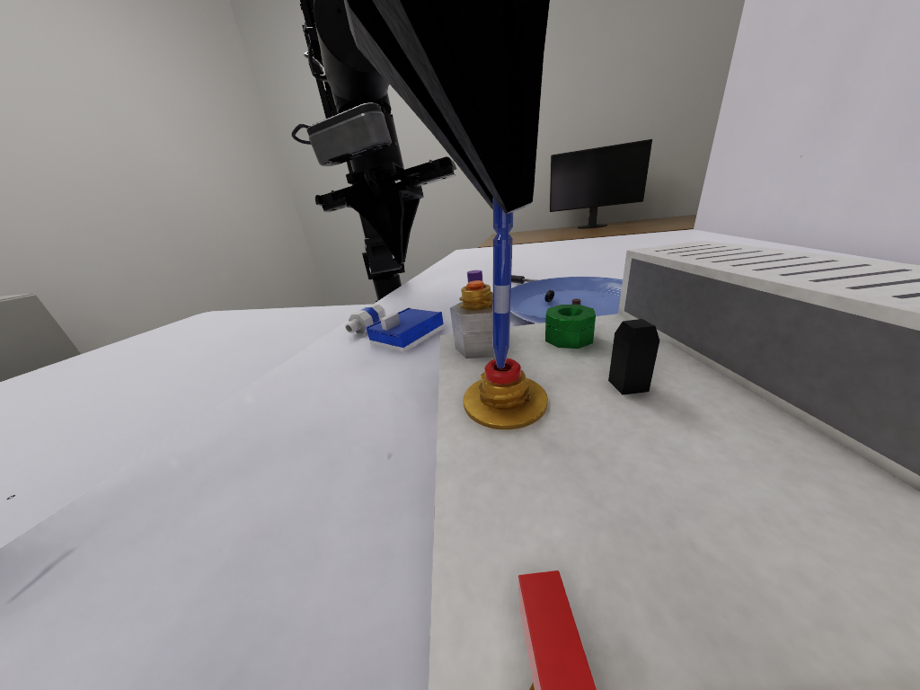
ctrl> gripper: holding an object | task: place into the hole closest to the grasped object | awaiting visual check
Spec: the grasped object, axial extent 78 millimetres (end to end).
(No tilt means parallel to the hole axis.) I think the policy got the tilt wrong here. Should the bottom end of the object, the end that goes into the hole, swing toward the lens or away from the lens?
away
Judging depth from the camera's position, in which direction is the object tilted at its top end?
Away from the camera's position
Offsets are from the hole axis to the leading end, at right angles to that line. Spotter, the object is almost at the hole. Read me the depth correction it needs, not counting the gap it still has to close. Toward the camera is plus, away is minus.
-5.3 mm
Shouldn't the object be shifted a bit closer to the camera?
No
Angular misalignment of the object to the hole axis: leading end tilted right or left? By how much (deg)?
Left, 4°
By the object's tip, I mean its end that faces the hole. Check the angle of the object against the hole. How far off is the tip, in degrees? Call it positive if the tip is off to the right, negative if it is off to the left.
-4°
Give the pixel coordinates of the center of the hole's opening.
(502, 365)
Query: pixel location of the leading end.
(500, 367)
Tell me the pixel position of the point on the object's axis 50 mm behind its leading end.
(502, 259)
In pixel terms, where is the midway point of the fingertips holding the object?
(509, 208)
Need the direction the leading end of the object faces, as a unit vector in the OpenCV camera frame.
[0.04, 0.91, 0.41]
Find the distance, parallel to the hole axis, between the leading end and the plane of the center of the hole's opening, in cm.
0.22 cm
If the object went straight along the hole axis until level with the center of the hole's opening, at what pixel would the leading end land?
(500, 371)
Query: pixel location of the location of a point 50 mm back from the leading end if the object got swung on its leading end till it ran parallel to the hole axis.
(494, 260)
